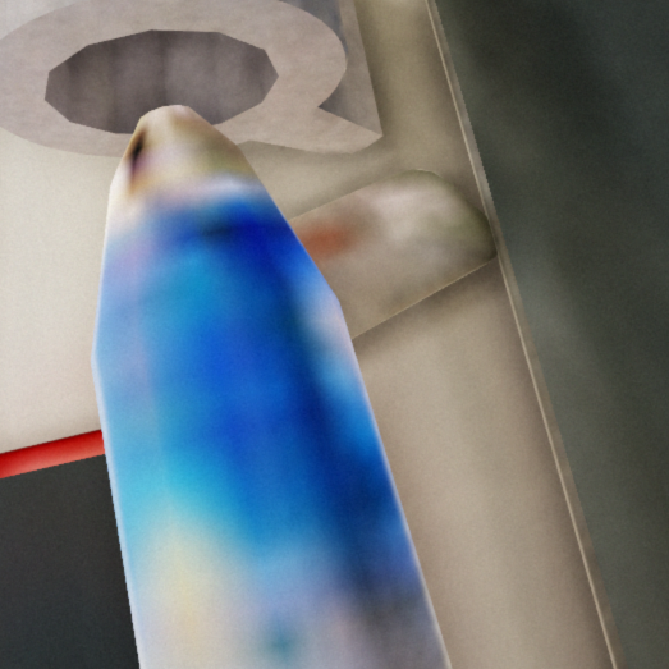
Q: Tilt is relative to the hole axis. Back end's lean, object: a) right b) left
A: a
